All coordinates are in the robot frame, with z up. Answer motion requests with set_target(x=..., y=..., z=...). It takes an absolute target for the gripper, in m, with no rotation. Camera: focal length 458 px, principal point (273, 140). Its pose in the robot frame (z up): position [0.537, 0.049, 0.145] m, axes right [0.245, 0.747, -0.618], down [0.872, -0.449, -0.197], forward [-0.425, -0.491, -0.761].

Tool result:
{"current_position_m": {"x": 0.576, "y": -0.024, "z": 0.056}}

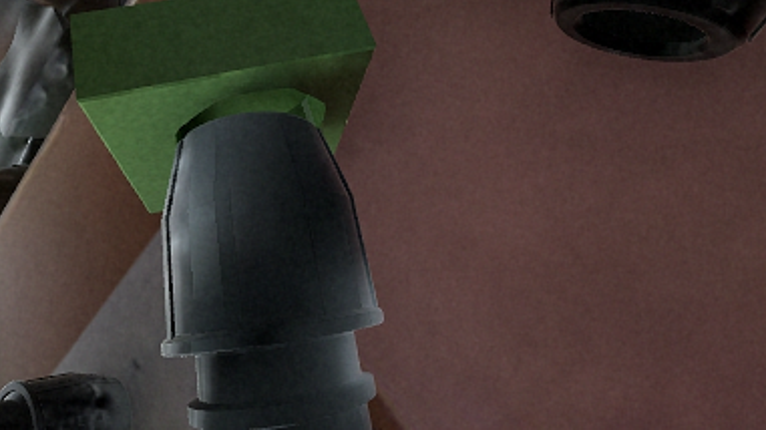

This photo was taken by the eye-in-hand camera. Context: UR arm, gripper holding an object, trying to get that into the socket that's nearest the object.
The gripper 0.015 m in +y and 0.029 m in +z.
set_target(x=0.576, y=-0.009, z=0.085)
